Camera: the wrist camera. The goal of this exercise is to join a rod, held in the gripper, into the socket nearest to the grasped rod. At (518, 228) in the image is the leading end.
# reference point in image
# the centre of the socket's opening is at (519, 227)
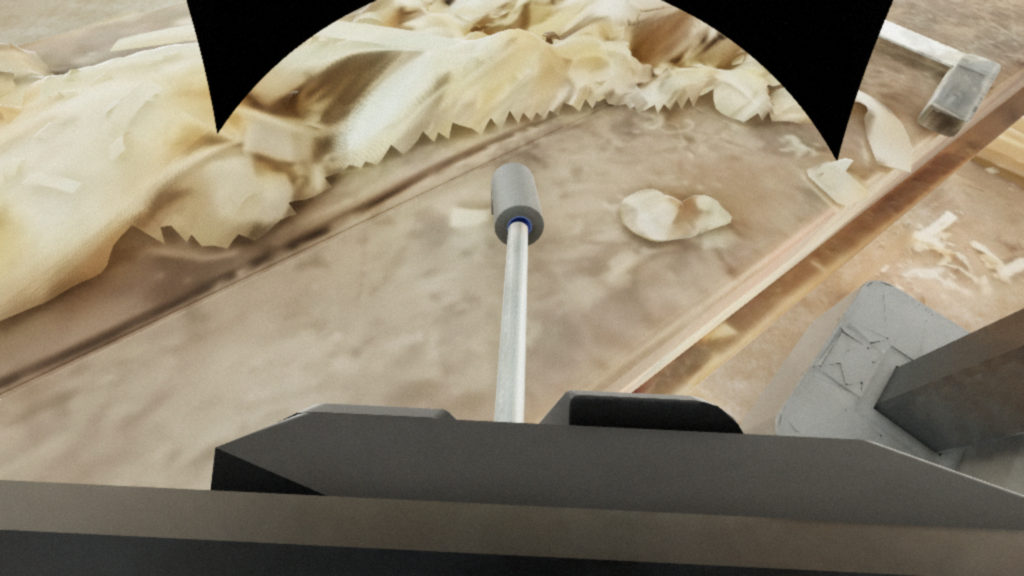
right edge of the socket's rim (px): (530, 225)
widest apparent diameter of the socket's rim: 22 px
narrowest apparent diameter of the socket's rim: 19 px
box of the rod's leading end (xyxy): [508, 220, 528, 237]
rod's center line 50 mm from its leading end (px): (513, 314)
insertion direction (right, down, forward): [-0.07, -0.64, 0.77]
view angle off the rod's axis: 35°
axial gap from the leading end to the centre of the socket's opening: 1.7 mm
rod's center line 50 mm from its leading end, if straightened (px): (530, 309)
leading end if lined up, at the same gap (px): (519, 229)
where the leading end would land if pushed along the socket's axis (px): (517, 226)
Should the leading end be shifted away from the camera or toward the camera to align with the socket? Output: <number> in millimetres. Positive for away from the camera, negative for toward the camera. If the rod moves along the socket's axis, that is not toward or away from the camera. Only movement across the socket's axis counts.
0.5
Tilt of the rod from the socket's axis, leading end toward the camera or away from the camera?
toward
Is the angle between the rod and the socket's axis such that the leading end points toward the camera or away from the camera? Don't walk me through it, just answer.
toward
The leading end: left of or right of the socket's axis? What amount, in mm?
left, 0.6 mm
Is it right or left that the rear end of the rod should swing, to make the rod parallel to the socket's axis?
right
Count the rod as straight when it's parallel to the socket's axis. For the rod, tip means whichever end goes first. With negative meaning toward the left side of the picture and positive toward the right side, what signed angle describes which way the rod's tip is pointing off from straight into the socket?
+7°
